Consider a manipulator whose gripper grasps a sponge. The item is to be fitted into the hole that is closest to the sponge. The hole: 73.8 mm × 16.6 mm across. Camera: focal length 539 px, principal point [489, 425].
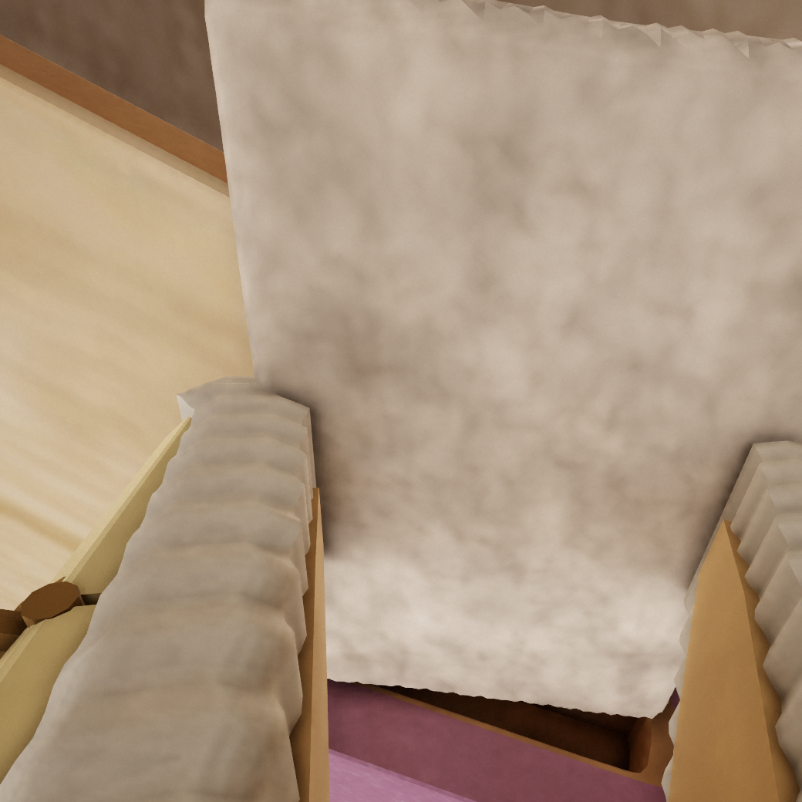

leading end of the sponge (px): [481, 670]
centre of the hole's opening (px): [468, 675]
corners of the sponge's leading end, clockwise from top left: [321, 623], [644, 661], [656, 723], [299, 682]
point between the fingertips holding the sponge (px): [520, 432]
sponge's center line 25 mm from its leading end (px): [495, 586]
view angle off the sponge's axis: 33 deg
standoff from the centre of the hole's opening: 2 mm
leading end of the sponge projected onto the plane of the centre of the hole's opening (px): [480, 676]
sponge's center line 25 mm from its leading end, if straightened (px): [496, 587]

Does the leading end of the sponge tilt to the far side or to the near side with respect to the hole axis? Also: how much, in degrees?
0 deg

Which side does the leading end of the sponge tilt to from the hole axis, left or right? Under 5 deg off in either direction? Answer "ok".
ok

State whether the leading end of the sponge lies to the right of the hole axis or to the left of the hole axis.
right

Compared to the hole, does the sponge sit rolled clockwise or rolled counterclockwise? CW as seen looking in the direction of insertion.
counterclockwise

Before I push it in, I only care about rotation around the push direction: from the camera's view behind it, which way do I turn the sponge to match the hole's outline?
Clockwise

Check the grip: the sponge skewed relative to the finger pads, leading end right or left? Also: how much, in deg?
0 deg
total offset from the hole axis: 2 mm
